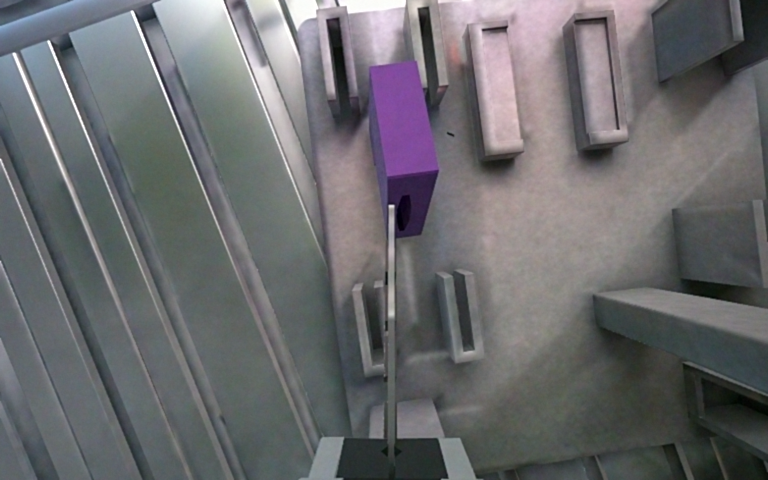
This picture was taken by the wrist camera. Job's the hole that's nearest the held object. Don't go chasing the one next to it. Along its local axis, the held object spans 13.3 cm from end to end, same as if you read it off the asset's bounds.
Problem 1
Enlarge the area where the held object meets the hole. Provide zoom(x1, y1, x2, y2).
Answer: zoom(230, 50, 660, 480)
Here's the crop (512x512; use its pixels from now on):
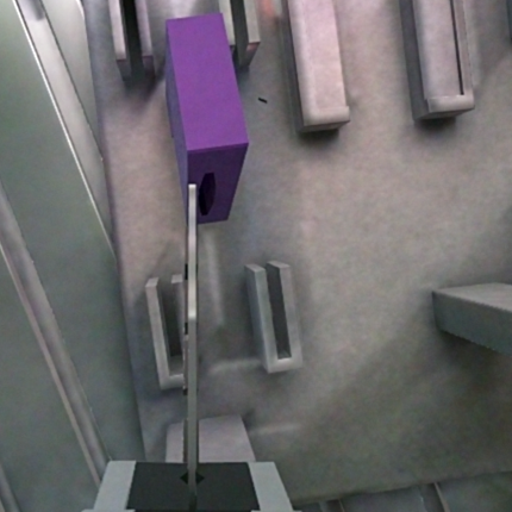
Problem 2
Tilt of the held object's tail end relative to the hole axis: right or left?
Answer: Left
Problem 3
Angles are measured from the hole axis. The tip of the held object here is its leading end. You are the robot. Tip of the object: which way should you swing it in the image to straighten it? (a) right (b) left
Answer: b
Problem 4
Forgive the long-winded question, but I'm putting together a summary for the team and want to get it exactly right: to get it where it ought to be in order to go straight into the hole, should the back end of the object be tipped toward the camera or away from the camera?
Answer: Away
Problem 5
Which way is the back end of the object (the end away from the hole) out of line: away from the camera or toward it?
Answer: Toward it
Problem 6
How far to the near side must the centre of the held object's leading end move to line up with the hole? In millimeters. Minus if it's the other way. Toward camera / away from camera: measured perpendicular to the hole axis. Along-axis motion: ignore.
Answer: -6.0
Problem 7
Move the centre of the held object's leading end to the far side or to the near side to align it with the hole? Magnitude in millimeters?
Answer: 6.0 mm to the far side
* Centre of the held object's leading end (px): (191, 216)
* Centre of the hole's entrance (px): (206, 196)
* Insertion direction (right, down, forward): [-0.14, -0.95, 0.29]
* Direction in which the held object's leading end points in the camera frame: [0.01, -0.89, 0.45]
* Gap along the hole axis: 7.0 mm
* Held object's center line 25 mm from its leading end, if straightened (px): (206, 312)
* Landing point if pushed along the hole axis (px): (187, 192)
